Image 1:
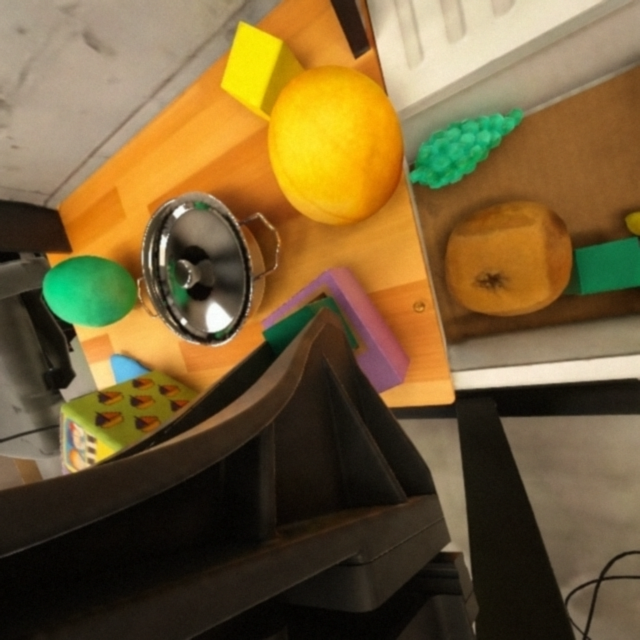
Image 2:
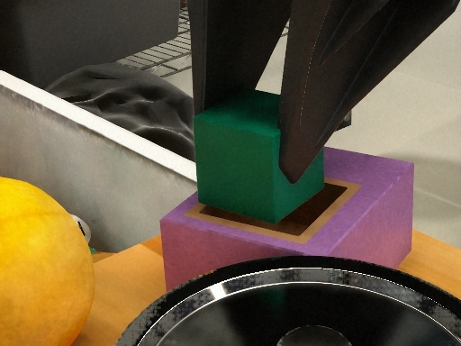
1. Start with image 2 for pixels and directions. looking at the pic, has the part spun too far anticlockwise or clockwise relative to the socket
clockwise
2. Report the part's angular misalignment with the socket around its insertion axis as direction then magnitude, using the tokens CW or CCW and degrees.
CW 5
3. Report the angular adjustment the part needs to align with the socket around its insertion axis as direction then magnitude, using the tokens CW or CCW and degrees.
CCW 5
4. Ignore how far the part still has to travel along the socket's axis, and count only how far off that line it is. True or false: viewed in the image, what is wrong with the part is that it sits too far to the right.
False
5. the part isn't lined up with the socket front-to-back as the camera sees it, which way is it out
back, away from the camera
